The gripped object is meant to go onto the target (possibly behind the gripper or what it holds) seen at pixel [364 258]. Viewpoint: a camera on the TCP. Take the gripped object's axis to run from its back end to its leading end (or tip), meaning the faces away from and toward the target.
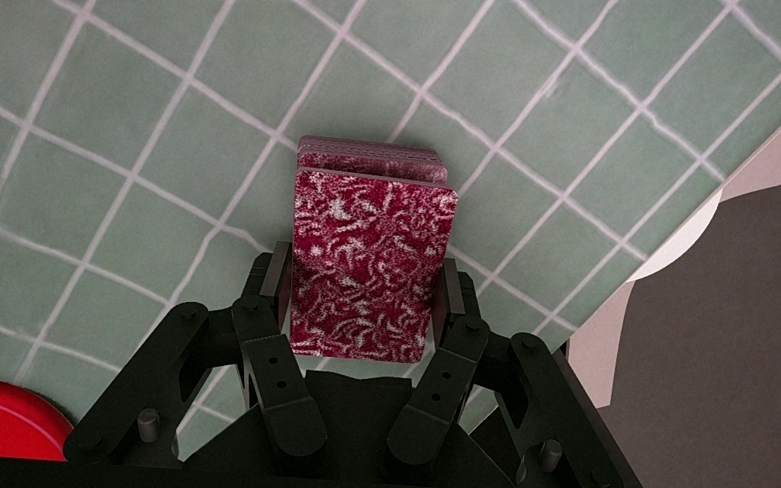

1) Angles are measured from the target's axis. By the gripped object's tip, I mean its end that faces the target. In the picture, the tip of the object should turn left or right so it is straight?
left

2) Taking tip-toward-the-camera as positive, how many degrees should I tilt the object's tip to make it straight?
-7 degrees

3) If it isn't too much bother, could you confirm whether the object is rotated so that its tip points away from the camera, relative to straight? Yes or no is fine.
No

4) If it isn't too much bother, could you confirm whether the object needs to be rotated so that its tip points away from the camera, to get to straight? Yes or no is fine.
Yes
